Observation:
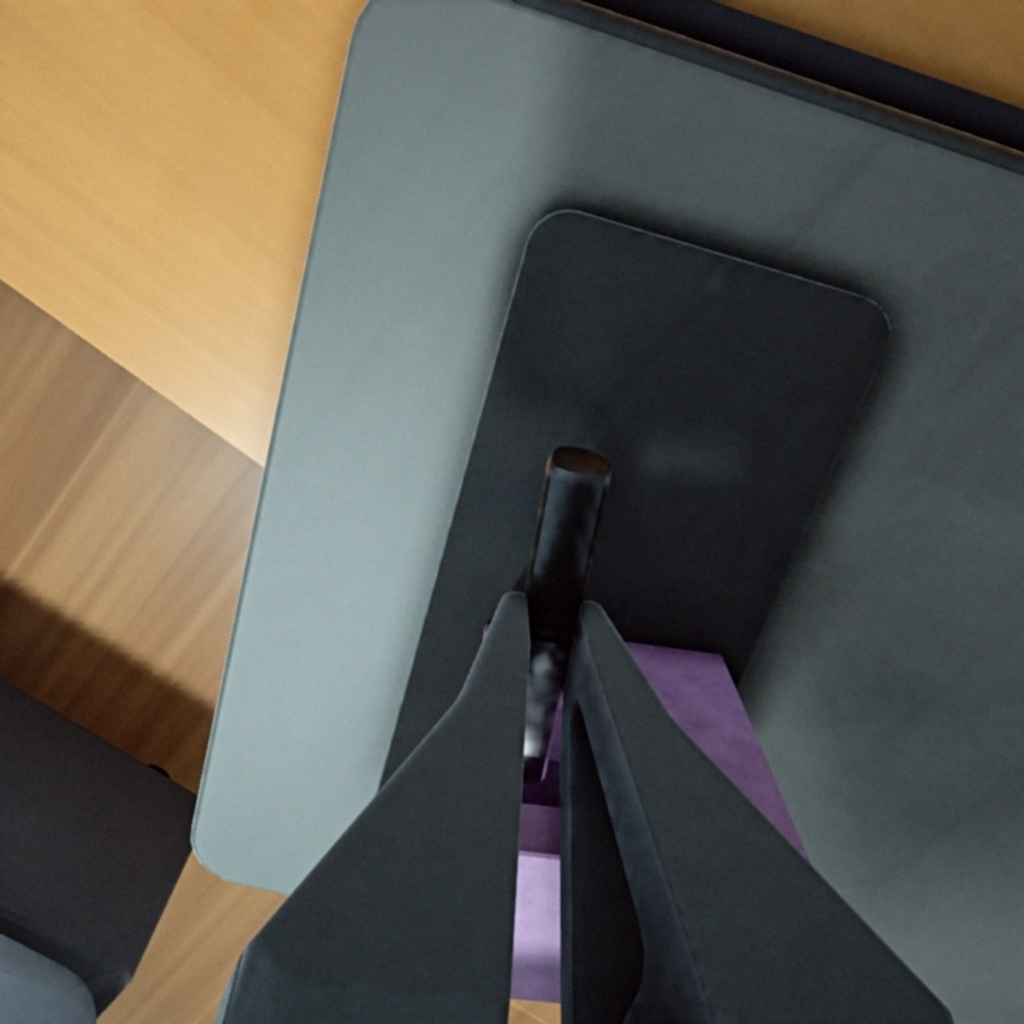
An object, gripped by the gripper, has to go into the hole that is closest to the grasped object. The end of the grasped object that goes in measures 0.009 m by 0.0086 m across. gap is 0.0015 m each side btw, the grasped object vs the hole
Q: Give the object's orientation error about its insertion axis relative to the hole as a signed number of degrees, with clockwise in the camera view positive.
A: 6°

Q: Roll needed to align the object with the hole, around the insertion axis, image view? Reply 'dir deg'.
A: ccw 6

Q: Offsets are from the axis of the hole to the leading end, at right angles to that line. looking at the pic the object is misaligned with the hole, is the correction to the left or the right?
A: to the right

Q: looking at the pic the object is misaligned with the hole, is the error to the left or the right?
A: to the left

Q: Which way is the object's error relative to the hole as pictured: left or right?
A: Left

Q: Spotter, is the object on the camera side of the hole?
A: No

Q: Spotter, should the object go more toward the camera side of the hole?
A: Yes

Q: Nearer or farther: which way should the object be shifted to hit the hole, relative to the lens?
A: Nearer

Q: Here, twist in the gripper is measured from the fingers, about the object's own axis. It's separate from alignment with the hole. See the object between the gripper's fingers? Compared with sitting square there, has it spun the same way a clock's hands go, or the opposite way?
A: It has spun the same way as a clock's hands, by 6°.

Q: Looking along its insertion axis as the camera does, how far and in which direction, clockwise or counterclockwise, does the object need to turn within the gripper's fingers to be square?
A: It needs to turn 6° counterclockwise in the fingers.

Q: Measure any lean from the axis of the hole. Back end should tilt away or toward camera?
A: away
